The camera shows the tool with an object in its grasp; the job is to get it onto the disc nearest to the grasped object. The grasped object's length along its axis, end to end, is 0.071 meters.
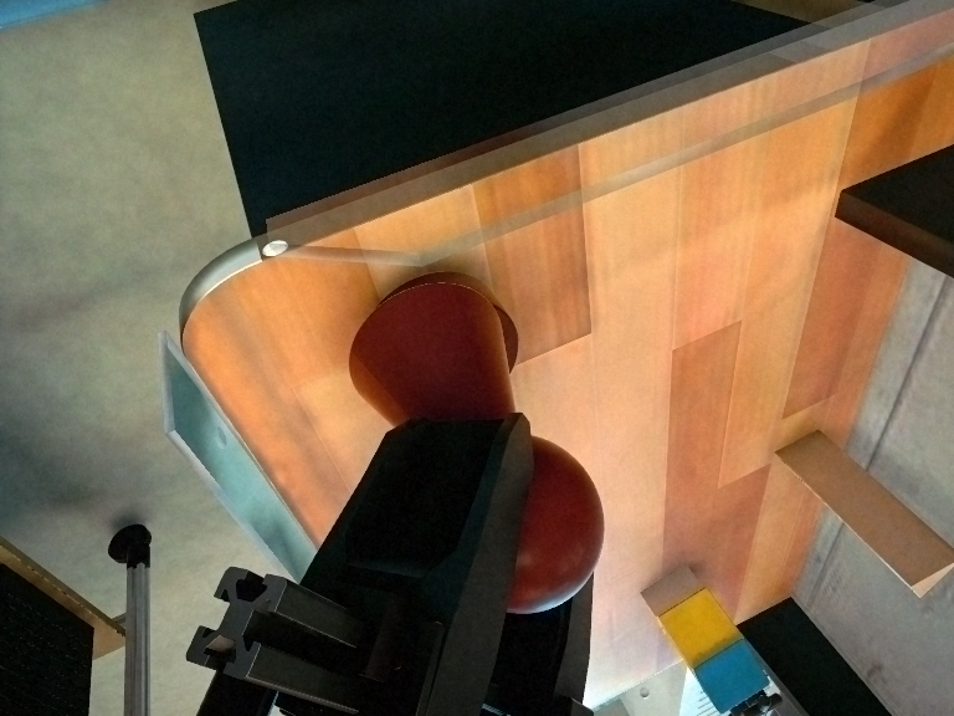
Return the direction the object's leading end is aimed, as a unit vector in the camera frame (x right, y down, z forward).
[-0.37, -0.59, 0.72]
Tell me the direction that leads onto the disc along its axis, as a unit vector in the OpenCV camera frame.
[-0.37, -0.59, 0.71]
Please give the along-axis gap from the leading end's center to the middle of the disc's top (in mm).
0.5
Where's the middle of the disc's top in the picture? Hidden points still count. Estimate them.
x=449, y=366
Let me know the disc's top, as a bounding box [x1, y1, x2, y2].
[372, 300, 520, 425]
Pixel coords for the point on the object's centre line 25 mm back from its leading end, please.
x=462, y=416
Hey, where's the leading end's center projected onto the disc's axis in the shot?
x=450, y=367
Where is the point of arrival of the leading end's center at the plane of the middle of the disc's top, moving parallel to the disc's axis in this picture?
x=425, y=348
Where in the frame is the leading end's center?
x=426, y=349
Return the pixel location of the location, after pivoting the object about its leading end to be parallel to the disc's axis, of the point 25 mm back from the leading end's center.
x=463, y=416
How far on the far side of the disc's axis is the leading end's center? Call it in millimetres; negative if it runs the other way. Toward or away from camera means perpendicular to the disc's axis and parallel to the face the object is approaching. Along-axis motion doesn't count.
-9.3
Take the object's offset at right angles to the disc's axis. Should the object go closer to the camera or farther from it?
Farther
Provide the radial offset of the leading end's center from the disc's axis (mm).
9.8
